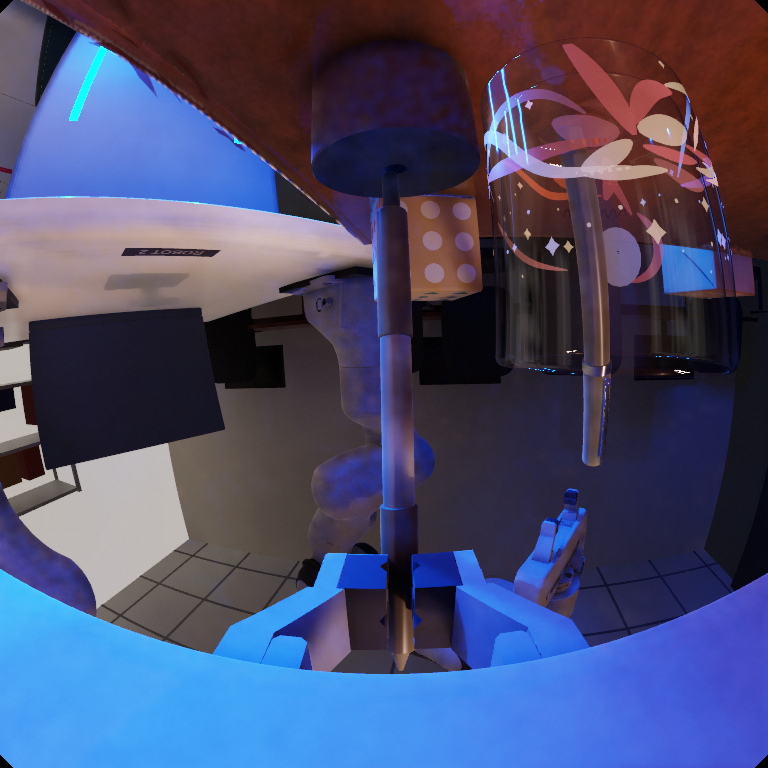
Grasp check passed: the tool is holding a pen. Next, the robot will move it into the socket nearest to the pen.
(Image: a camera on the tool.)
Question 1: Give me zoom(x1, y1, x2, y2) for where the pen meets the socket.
zoom(310, 150, 450, 290)
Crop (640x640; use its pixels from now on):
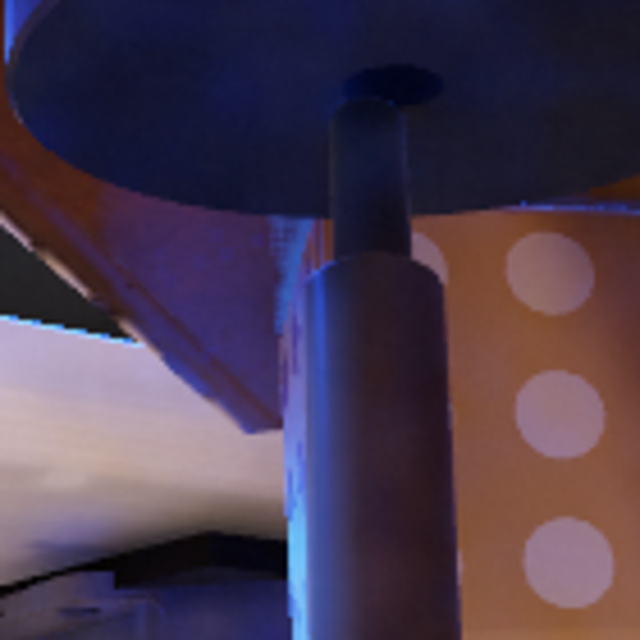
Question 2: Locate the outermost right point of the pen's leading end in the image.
(404, 114)
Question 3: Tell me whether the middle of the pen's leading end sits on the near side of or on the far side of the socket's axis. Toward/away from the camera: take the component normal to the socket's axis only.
far side
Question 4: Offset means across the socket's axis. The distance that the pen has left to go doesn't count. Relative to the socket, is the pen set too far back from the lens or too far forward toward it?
Too far back from the lens, 2.6 mm.
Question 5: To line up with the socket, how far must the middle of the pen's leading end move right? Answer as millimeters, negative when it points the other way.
+1.8
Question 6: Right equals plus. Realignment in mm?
1.8 mm
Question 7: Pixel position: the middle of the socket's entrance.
(393, 87)
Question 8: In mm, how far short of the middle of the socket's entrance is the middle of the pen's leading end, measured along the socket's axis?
0.9 mm
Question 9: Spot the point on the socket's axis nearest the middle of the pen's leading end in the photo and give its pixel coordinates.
(393, 98)
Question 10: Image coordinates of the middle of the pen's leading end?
(367, 116)
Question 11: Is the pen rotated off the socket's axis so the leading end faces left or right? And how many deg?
right, 1°
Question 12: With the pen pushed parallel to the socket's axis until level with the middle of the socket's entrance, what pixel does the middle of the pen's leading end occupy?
(366, 105)
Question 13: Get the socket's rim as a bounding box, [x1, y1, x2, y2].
[341, 65, 444, 108]
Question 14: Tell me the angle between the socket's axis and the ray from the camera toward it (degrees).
64°
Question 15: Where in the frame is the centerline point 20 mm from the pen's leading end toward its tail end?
(376, 365)
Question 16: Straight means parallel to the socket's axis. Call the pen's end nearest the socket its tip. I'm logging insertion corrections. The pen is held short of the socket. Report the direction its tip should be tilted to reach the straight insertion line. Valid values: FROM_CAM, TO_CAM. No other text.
TO_CAM
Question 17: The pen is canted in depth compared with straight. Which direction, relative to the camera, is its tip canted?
Away from the camera
